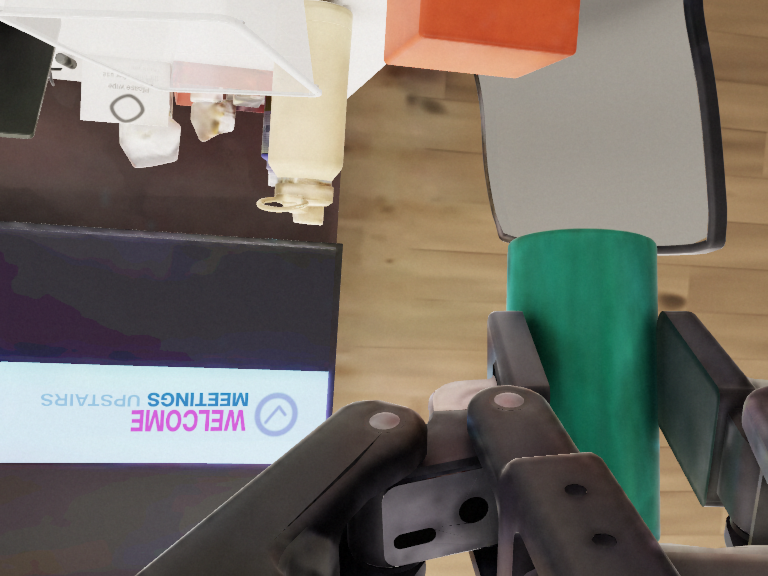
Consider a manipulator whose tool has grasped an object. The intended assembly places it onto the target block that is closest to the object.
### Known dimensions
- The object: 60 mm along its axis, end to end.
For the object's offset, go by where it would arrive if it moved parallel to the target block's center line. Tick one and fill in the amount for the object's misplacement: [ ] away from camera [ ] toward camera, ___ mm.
Away from camera, 16.4 mm

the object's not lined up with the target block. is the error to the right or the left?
to the right

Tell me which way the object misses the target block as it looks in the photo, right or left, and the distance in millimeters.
Right, 24.2 millimeters

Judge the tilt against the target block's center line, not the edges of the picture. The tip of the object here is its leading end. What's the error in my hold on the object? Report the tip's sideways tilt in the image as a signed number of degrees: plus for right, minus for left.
-3°

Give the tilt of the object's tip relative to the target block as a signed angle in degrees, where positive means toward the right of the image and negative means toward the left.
-3°

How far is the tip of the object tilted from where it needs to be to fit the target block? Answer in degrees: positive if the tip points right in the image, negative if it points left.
-3°

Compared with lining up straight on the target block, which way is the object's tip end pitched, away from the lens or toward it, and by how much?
Away from the lens, 13°
